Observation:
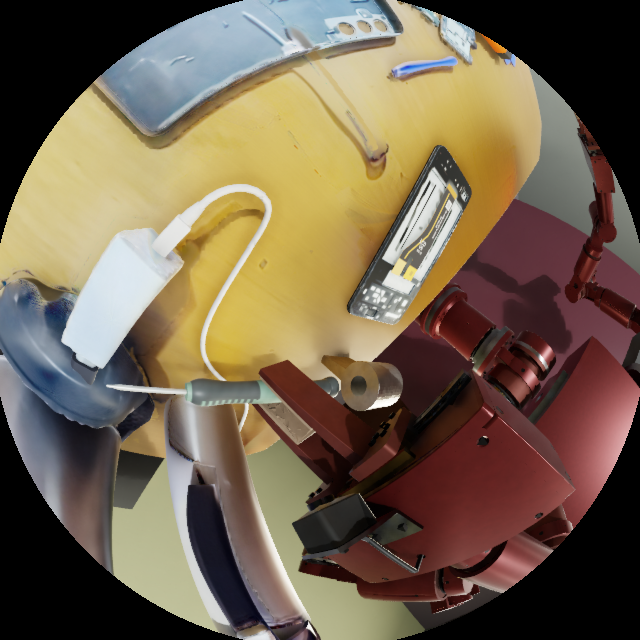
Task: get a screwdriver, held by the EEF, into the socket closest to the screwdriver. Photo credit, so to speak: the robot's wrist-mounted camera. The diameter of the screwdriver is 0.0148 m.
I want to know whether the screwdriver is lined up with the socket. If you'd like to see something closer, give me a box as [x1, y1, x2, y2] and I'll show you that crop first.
[310, 340, 410, 440]
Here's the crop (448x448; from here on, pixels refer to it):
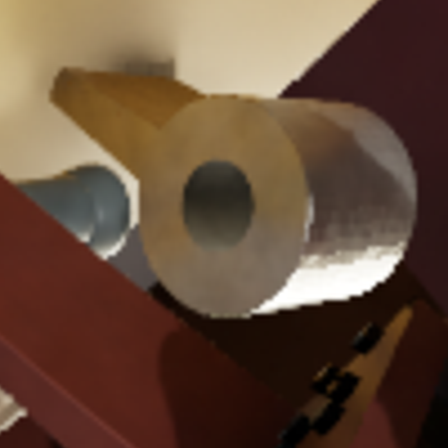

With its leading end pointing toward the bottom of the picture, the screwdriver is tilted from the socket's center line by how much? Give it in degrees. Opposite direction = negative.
-3

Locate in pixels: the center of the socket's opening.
(216, 205)

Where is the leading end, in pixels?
(104, 209)

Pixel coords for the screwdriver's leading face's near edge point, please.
(137, 208)

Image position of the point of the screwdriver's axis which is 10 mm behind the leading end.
(58, 213)

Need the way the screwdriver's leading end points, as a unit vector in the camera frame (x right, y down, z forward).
[0.72, 0.14, 0.68]

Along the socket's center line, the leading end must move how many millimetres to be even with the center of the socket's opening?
26.6 mm

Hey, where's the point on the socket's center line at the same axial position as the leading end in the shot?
(105, 209)

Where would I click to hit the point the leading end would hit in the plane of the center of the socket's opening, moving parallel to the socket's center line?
(215, 206)
